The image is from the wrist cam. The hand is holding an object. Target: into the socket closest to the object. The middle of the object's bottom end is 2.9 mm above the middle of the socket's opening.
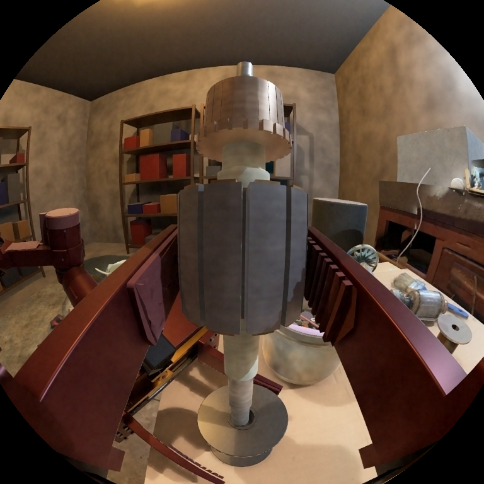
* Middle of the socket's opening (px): (242, 416)
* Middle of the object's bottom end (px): (240, 420)
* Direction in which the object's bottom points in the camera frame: [-0.01, 1.00, 0.08]
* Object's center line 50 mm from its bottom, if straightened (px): (240, 380)
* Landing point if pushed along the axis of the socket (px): (240, 421)

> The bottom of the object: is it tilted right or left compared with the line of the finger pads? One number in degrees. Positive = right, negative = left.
0

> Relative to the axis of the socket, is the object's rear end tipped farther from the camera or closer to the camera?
Farther

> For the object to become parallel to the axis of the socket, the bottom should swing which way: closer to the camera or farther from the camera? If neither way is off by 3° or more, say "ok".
Farther

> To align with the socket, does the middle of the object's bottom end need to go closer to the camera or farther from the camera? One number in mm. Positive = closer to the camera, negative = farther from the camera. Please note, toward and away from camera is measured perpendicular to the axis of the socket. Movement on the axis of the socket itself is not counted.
-3.5

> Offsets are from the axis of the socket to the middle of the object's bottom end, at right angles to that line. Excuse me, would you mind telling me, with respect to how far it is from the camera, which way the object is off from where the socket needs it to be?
Too near the camera
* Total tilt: 12°
